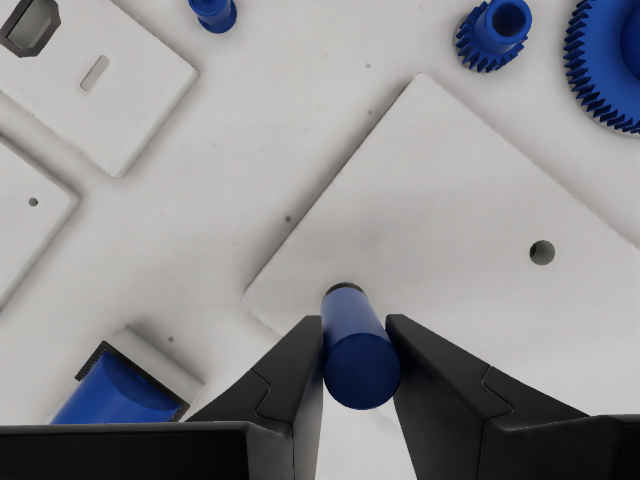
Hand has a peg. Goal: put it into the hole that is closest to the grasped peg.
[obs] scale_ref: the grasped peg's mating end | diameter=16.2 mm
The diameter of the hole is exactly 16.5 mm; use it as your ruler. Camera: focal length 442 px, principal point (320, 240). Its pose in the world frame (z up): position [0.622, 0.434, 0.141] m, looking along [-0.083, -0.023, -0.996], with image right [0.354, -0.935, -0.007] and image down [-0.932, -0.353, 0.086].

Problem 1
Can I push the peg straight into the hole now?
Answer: Not yet. Move the peg 1.0 mm right and 2.9 mm down in the image. Then push it straight in.

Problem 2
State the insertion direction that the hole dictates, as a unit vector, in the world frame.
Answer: [0.00, 0.00, -1.00]

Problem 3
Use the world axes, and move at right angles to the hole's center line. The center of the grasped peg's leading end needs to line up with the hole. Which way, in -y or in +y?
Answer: -y

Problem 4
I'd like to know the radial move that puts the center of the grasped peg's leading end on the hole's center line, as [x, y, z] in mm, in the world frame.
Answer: [-2.4, -2.0, 0.0]

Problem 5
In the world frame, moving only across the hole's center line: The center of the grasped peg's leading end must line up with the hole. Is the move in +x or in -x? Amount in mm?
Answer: -x, 2.4 mm

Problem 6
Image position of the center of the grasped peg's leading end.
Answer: (345, 312)

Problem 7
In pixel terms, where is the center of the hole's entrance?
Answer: (345, 305)

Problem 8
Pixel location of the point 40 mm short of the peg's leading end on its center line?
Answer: (358, 354)

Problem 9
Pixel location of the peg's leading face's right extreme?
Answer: (371, 312)

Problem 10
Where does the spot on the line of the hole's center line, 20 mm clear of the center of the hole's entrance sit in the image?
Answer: (348, 319)

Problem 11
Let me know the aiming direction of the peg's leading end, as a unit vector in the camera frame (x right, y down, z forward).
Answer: [-0.01, -0.08, 1.00]

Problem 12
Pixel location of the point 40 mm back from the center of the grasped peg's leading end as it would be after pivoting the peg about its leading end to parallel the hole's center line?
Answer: (354, 356)

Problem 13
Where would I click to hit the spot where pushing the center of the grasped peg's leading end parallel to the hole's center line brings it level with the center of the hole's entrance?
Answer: (342, 297)

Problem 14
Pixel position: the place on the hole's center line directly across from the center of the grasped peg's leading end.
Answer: (348, 321)
